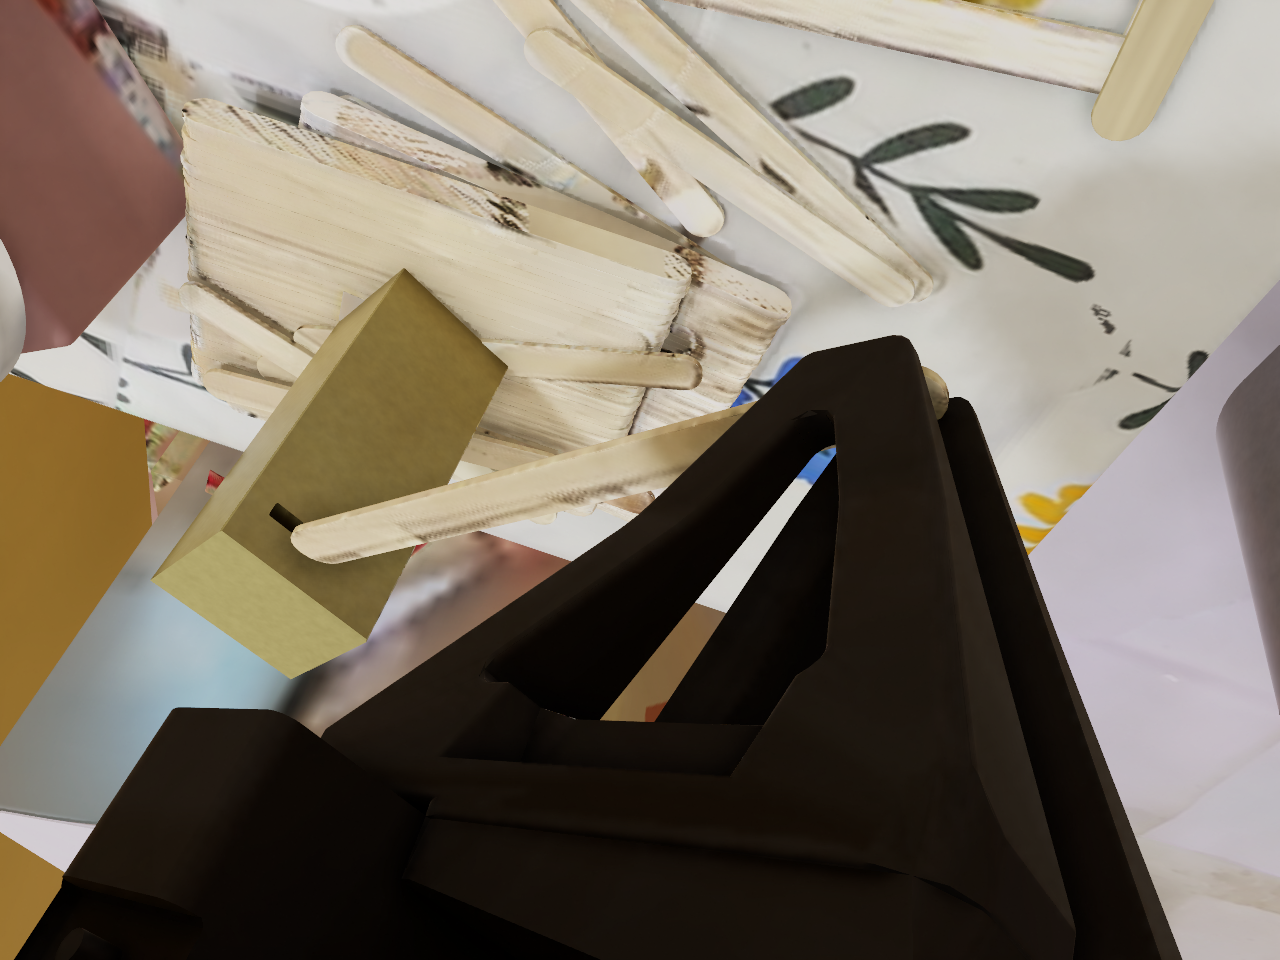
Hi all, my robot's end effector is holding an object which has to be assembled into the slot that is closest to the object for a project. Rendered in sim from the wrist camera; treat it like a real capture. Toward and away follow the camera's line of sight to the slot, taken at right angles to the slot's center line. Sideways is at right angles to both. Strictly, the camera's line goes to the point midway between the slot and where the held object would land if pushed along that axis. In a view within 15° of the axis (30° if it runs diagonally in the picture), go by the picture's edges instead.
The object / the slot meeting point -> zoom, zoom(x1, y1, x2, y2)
zoom(110, 390, 450, 730)
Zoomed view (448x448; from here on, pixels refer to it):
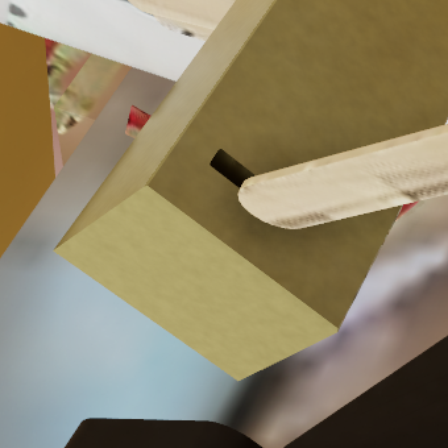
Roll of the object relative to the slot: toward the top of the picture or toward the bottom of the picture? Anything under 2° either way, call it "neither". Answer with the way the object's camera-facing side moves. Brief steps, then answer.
Across its leading end, its midline runs from (233, 194) to (272, 223)
Matched to the slot, that would run from (234, 191) to (270, 226)
So it's rolled about 8° toward the bottom of the picture
Final answer: Down
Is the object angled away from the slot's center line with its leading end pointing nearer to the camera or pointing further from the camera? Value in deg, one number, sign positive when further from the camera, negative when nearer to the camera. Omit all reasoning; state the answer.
-1
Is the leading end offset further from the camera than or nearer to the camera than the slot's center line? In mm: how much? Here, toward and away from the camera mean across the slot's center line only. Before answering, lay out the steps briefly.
Leading end at (253, 208), slot at (247, 181)
Gap along the axis ≈ 11.5 mm
Pushed straight in, it lands at (211, 235)
Its miss has a component of 60.1 px nearer to the camera
Scale that way ≈ 5.8 px/mm
Offset = 60.1 / 5.8 = 10.4 mm
Final answer: Nearer, 10.4 mm
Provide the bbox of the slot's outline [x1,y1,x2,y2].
[208, 147, 284, 215]
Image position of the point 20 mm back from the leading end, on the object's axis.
(350, 184)
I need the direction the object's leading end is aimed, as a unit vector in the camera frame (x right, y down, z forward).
[-0.81, 0.20, 0.55]
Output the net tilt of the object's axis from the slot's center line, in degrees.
12°
